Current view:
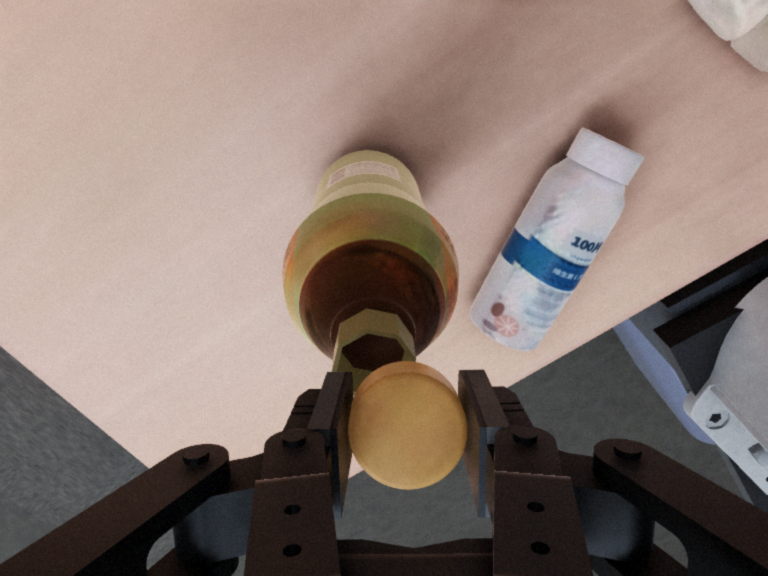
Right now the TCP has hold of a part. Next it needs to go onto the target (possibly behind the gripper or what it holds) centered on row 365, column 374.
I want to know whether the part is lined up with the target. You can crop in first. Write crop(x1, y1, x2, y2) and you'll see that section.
crop(300, 290, 510, 500)
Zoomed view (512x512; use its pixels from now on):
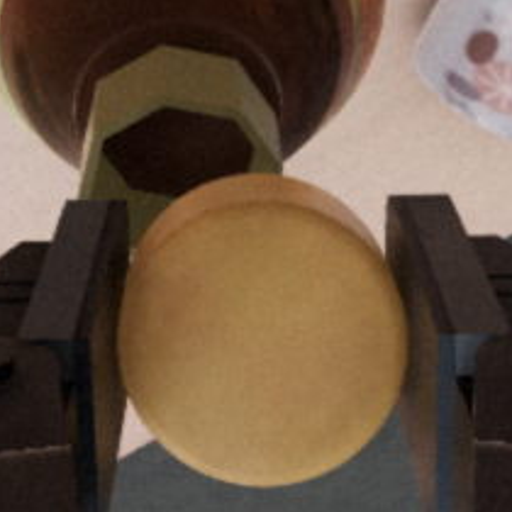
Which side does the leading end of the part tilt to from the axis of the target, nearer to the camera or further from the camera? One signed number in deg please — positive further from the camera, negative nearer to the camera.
23
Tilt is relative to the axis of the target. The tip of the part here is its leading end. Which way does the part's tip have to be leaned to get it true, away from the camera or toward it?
Toward
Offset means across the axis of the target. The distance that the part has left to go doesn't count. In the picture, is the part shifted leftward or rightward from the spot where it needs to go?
It's shifted rightward.
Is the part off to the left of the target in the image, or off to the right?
It's off to the right.
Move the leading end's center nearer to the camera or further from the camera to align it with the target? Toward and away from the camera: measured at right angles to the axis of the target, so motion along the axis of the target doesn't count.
nearer
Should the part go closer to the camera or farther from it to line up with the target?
Closer
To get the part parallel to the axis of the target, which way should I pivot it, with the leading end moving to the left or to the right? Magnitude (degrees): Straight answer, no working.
1° left
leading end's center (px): (258, 304)
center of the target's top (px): (180, 184)
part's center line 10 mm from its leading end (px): (260, 330)
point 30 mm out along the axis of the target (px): (184, 346)
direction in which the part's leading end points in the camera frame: [0.02, -0.06, 1.00]
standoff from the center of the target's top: 15.9 mm
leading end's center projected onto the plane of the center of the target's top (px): (250, 223)
